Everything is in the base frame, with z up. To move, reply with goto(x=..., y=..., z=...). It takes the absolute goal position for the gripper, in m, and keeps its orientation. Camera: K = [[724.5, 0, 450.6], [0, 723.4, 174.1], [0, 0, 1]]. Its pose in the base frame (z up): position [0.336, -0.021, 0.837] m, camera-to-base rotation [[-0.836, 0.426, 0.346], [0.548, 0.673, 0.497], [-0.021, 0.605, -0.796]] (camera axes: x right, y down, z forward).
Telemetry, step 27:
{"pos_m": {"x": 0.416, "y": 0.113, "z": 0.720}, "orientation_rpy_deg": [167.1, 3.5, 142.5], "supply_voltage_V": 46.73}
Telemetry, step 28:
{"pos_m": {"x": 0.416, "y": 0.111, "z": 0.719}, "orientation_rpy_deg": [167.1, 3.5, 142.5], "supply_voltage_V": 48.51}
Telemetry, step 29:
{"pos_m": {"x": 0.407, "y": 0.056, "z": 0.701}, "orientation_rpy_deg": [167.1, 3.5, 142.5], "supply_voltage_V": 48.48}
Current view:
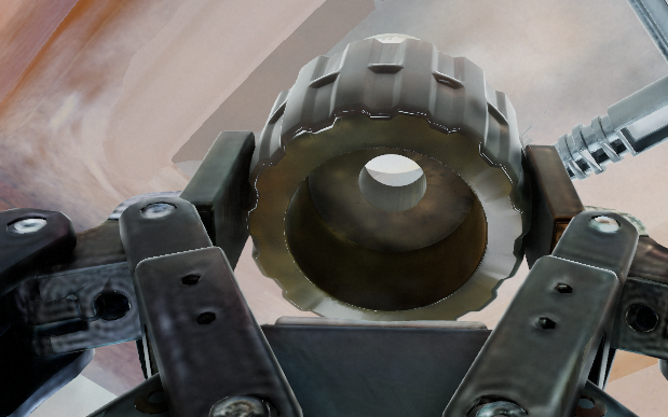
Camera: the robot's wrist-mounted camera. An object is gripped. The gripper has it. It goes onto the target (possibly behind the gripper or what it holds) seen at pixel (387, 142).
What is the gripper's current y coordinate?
0.056

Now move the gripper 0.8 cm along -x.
goto(x=0.399, y=0.056, z=0.701)
